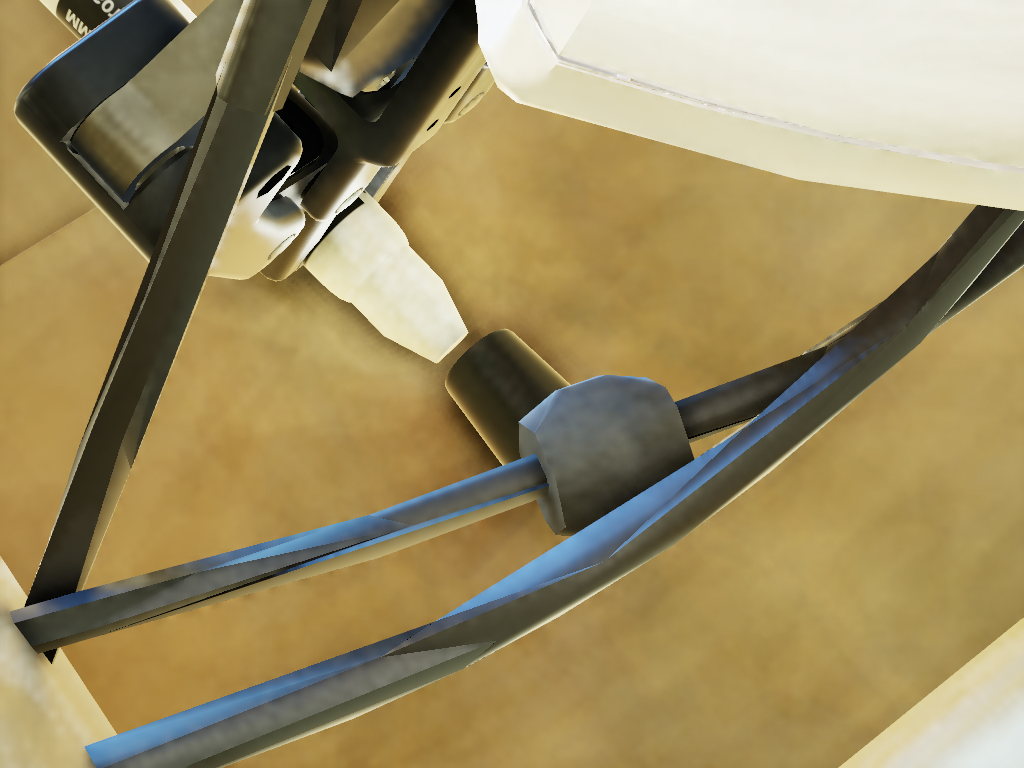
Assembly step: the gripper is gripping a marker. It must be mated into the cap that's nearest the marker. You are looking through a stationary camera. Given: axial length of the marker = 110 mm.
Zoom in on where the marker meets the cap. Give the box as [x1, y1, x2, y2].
[220, 190, 540, 510]
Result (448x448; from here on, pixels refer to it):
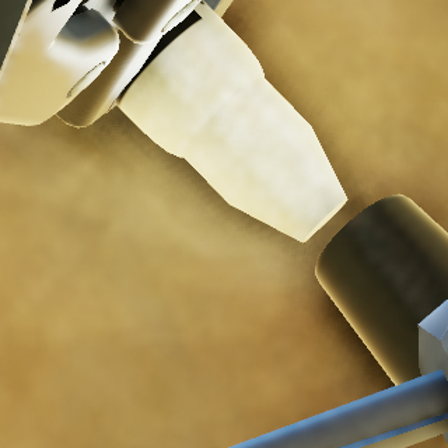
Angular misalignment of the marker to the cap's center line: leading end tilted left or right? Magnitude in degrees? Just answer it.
Right, 3°
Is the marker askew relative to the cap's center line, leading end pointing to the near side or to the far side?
Far side
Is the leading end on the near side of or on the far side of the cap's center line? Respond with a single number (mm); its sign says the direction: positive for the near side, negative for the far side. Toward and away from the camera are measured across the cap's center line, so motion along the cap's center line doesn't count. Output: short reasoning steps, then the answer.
Leading end at (325, 220), cap at (362, 238)
Gap along the axis ≈ 6.5 mm
Pushed straight in, it lands at (357, 256)
Its miss has a component of 10.3 px to the far side
Scale that way ≈ 2.5 px/mm
Offset = 10.3 / 2.5 = 4.1 mm
Answer: -4.1
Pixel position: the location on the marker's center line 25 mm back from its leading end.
(188, 81)
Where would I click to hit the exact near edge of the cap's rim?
(350, 224)
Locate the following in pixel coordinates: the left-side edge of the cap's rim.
(318, 277)
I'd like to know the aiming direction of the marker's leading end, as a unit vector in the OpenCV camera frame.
[0.70, 0.71, -0.04]
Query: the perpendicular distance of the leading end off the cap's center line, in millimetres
4.6 mm
